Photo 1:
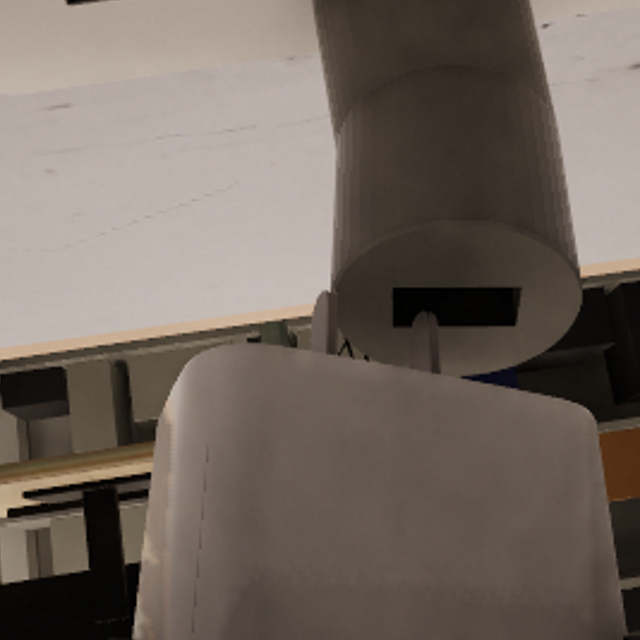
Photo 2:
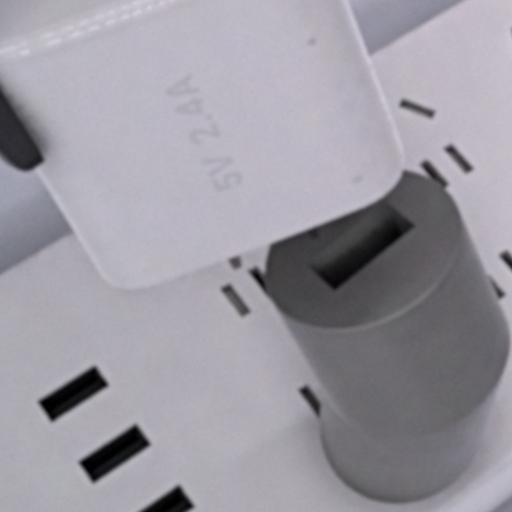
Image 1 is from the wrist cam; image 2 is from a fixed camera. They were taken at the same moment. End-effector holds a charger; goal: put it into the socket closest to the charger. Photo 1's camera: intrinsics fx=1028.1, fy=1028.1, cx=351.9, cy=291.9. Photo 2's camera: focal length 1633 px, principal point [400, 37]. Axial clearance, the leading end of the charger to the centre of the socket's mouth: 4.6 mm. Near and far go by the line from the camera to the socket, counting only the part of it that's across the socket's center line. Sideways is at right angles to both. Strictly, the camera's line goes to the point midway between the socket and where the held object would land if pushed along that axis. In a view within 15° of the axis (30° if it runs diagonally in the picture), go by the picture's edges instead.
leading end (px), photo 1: [373, 305]
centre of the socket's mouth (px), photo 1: [455, 307]
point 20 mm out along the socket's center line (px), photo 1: [462, 439]
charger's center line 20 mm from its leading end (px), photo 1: [375, 452]
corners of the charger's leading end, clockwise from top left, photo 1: [326, 282], [435, 305], [418, 326], [312, 304]
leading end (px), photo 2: [276, 247]
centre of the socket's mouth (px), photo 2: [360, 245]
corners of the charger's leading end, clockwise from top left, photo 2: [230, 251], [315, 219], [322, 243], [236, 275]
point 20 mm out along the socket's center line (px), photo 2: [317, 160]
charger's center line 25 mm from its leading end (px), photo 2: [225, 144]
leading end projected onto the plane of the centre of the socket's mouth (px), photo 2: [286, 265]
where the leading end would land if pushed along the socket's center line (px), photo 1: [374, 276]

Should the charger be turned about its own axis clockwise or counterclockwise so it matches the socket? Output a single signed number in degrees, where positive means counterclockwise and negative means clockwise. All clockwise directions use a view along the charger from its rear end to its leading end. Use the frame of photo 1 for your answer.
23

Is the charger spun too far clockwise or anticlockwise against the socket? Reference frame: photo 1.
clockwise

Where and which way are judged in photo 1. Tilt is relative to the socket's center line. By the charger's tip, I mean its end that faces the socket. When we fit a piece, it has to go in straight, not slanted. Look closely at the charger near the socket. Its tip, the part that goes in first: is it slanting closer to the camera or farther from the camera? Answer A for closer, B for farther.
A

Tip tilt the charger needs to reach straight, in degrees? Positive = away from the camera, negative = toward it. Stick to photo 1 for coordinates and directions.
+5°

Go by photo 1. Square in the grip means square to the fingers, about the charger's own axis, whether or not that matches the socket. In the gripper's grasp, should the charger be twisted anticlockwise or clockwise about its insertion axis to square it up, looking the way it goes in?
Anticlockwise

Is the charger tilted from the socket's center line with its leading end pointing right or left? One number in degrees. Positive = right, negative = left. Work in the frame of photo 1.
-1

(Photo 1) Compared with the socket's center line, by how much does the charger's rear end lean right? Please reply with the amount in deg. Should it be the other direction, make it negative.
1

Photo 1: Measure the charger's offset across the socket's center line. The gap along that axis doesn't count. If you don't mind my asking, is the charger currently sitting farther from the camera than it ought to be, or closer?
closer

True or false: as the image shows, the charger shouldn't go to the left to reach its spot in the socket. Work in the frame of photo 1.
True

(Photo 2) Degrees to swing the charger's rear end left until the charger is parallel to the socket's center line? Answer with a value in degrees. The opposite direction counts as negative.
2

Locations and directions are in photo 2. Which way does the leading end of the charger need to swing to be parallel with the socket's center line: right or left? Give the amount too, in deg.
2° right

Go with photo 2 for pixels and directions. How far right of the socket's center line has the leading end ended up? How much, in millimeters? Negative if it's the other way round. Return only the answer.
-11.9

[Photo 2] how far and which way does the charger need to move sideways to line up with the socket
11.9 mm right
